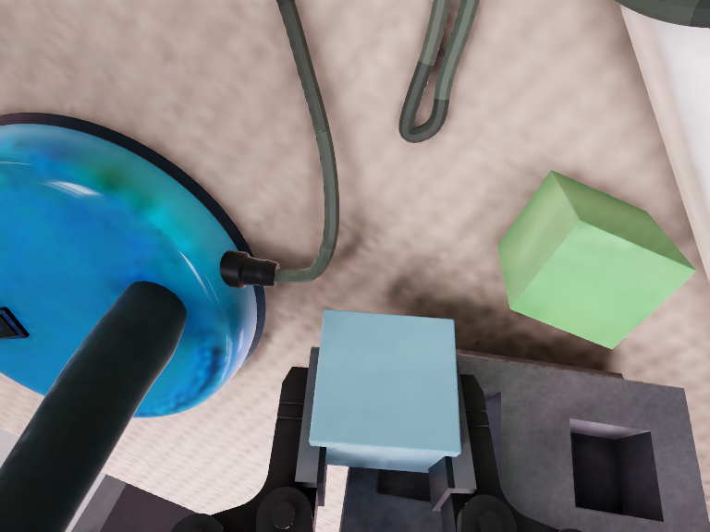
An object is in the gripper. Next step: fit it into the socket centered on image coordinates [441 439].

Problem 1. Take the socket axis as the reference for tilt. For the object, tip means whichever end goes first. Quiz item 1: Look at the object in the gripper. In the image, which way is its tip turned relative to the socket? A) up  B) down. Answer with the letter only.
B
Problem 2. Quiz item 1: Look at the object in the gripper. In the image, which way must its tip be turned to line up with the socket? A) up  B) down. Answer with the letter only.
A
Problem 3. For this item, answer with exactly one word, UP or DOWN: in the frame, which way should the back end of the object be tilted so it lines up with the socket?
DOWN
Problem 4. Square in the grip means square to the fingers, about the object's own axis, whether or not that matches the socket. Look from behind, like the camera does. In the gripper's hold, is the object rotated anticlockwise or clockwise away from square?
It's rotated clockwise by 2 degrees.
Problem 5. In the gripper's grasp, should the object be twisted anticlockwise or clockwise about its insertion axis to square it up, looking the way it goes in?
Anticlockwise
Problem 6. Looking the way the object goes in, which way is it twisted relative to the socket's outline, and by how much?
Counterclockwise, 5°
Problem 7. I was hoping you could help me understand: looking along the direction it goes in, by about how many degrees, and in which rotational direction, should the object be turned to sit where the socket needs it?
5° clockwise
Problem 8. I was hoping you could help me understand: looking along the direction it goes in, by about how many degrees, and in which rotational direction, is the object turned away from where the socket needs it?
5° counterclockwise
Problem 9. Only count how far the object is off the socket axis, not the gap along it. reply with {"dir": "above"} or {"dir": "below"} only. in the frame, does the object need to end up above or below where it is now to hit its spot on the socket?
{"dir": "below"}
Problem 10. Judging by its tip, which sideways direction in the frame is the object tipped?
Left
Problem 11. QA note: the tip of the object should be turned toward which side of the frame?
Right
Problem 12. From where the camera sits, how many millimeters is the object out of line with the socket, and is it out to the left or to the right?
20.6 mm, to the left
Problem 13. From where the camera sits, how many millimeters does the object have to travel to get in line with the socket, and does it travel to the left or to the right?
20.6 mm, to the right
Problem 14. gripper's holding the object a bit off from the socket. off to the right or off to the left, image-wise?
to the left
